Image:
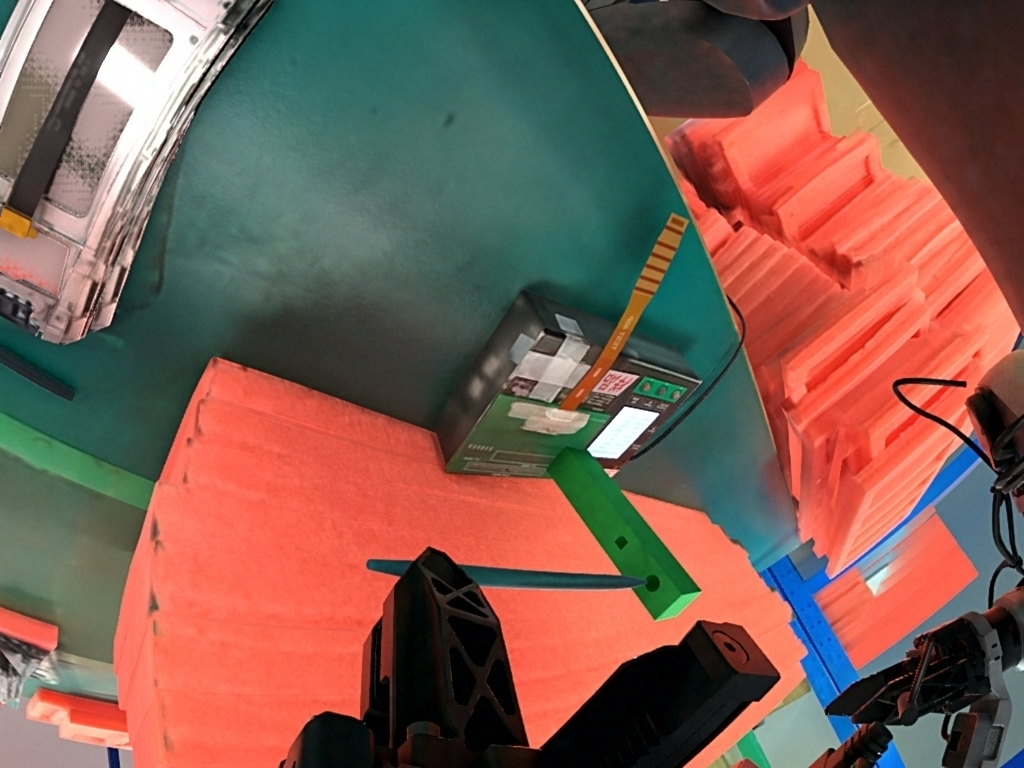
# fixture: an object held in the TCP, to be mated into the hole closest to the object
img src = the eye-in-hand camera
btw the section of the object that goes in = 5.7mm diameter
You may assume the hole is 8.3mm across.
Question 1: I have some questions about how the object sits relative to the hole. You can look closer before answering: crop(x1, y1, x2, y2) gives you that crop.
crop(580, 530, 680, 630)
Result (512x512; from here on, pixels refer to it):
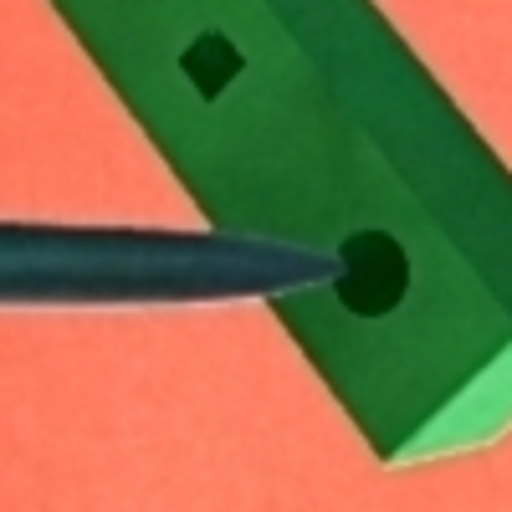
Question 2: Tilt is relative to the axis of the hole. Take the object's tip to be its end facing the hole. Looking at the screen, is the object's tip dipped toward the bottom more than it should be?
Yes
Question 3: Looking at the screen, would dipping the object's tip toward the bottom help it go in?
No
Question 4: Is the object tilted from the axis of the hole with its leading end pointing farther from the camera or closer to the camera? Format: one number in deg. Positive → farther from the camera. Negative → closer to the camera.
0
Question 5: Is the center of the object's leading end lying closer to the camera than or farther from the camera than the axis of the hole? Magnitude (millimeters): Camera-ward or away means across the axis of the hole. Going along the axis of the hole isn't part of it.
0 mm
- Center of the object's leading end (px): (338, 267)
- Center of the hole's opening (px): (369, 272)
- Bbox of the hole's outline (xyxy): [332, 228, 408, 317]
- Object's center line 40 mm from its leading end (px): (58, 264)
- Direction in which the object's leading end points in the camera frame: [0.74, 0.30, 0.61]
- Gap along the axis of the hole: 5 mm
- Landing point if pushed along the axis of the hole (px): (367, 264)
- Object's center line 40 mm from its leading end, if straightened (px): (61, 294)
